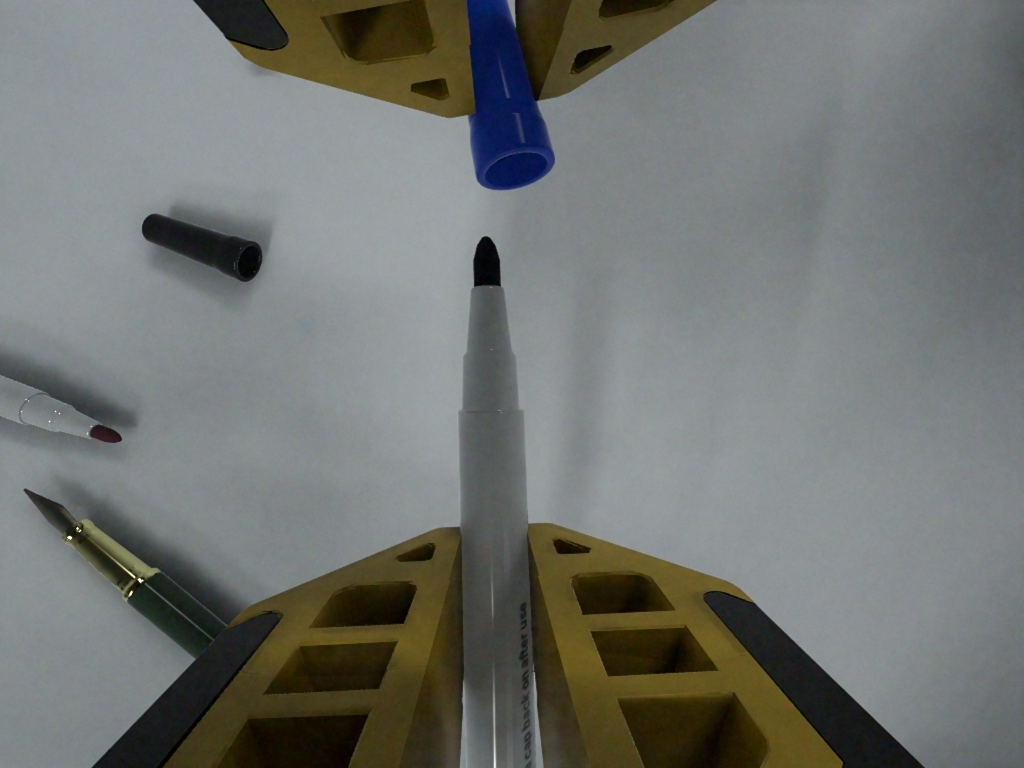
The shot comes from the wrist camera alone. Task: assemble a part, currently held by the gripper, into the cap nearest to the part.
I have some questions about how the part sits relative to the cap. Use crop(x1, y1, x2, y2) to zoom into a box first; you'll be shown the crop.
crop(270, 70, 640, 440)
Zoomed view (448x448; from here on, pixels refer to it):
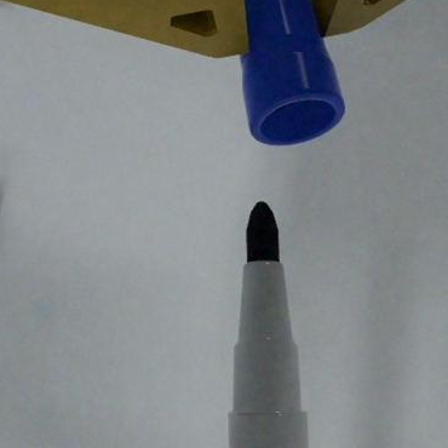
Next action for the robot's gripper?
Tilt the part's tail end 11 deg to the right and 6 deg toward the viewer, pivoting on its leading end. Shift the part 7.4 mm to the right. Then push it straight in.
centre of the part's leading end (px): (261, 201)
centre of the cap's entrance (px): (298, 122)
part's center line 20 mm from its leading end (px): (265, 346)
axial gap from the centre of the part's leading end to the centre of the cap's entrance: 10.4 mm
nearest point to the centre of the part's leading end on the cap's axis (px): (313, 192)
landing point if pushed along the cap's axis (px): (245, 131)
